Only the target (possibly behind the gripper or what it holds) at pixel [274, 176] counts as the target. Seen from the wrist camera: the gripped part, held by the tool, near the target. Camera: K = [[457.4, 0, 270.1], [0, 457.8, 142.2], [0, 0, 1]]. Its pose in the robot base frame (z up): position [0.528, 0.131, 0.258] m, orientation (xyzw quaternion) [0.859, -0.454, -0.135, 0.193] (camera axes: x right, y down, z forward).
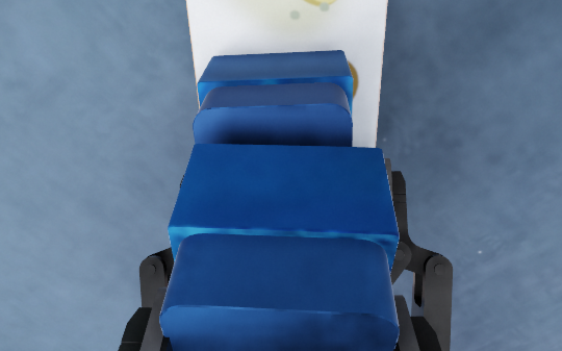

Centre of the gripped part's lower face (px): (286, 212)
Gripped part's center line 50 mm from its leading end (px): (280, 338)
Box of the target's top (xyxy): [188, 102, 353, 238]
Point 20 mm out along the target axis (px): (272, 206)
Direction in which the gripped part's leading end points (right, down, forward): [0.06, -0.61, 0.79]
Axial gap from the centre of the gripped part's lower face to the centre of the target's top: 0.010 m
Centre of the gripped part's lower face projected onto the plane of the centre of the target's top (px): (286, 197)
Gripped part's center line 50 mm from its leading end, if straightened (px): (281, 317)

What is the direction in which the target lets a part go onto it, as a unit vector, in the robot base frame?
[0.00, 0.00, -1.00]

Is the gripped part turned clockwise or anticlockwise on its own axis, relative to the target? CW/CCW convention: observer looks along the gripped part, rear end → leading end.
Clockwise

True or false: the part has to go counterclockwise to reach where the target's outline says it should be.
True.

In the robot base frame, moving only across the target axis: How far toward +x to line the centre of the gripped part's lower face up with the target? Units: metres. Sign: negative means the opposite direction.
0.005

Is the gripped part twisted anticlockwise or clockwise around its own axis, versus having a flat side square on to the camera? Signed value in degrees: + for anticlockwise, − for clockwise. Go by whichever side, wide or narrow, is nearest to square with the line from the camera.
2

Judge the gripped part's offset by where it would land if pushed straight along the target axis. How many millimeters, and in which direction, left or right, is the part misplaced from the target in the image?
5 mm, right

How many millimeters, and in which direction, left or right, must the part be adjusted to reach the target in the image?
5 mm, left

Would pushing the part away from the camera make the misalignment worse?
Yes

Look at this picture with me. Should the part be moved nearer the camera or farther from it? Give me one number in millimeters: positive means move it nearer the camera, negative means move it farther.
+9 mm

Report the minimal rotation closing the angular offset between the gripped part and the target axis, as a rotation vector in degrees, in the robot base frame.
[-6, 9, 0]

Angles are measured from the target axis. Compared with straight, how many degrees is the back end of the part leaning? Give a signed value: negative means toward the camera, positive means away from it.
+11°

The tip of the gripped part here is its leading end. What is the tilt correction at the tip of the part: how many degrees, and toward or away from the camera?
11° away from the camera

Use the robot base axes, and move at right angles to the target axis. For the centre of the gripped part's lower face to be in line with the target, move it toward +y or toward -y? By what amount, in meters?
+y, 0.009 m
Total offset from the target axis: 0.011 m
